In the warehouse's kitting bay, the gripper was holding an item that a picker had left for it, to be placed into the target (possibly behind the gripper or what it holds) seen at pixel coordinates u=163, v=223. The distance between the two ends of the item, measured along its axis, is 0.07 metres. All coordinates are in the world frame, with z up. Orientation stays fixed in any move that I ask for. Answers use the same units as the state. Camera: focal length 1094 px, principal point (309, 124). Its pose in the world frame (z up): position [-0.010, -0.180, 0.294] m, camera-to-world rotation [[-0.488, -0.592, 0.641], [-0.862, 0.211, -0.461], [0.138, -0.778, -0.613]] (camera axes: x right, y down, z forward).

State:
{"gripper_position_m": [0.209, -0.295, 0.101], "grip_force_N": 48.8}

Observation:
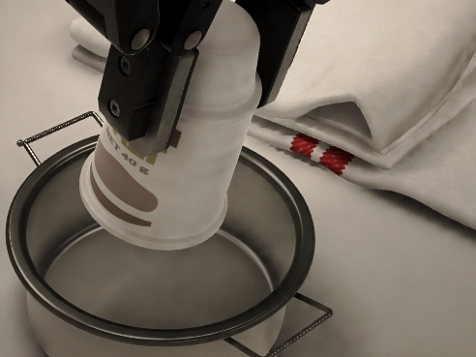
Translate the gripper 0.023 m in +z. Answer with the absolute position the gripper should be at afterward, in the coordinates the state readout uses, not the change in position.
[0.209, -0.295, 0.124]
